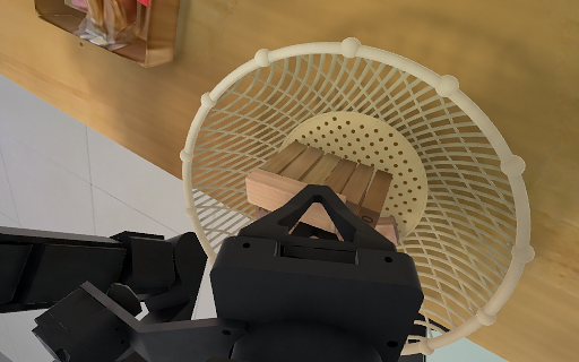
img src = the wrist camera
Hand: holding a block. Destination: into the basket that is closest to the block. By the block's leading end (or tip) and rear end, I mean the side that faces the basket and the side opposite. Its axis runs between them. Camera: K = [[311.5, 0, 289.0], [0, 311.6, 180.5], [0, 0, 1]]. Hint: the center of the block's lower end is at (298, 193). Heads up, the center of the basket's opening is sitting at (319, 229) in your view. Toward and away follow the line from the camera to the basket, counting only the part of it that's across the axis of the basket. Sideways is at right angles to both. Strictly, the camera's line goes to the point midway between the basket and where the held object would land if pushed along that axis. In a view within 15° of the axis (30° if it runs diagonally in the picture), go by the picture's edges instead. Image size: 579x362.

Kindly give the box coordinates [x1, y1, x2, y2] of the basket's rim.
[186, 51, 520, 352]

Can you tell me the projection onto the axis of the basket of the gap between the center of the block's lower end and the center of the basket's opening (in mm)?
6.3 mm

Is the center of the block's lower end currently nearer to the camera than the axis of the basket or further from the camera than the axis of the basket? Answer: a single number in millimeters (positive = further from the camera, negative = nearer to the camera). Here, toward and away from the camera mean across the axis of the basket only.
-19.3

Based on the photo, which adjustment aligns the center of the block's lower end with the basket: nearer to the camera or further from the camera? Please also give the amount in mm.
further, 19.3 mm

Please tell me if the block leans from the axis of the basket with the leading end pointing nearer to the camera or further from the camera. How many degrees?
nearer, 10°

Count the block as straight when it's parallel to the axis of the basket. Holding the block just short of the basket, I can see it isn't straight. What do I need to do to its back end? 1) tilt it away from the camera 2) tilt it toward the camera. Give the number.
2

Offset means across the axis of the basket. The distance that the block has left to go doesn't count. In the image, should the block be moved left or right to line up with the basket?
Right

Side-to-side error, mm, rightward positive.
-26.0 mm

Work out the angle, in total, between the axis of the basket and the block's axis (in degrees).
10°
